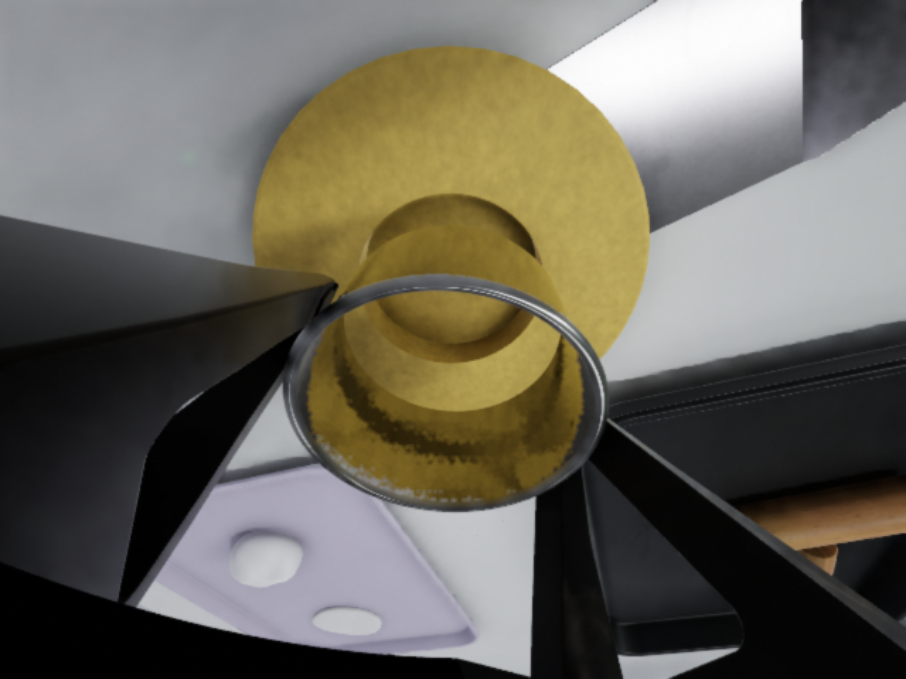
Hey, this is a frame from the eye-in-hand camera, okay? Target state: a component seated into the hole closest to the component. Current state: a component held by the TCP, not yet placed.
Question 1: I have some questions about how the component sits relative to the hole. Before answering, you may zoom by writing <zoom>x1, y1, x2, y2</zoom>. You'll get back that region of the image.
<zoom>230, 90, 580, 440</zoom>
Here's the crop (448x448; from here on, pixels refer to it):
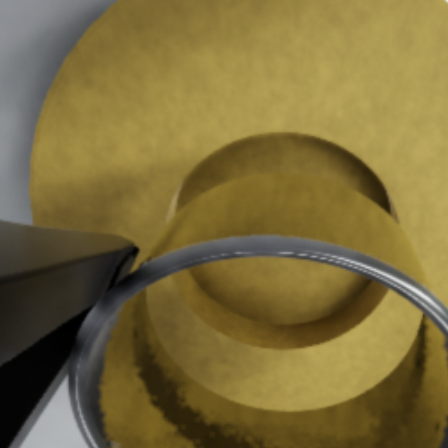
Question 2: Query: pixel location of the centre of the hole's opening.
(282, 256)
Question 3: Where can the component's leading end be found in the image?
(283, 312)
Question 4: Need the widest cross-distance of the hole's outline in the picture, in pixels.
237 px
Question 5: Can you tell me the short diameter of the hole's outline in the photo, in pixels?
216 px
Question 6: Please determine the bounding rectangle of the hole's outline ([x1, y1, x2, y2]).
[164, 132, 400, 349]
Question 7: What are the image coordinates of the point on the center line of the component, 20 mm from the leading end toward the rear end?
(278, 368)
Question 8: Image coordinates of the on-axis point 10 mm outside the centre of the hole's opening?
(281, 273)
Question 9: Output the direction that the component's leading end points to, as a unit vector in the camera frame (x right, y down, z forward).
[0.05, -0.57, 0.82]
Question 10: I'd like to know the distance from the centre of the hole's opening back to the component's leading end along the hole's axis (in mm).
28 mm
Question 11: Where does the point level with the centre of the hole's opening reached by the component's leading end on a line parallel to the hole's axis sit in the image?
(284, 259)
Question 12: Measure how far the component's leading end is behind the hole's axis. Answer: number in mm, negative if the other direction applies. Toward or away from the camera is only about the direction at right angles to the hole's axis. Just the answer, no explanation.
1
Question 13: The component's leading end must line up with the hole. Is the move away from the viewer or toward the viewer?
toward
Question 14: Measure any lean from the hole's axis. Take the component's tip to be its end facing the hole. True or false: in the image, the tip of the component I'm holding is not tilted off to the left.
True
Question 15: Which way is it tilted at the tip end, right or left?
right
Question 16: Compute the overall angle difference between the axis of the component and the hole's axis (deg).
2.3°
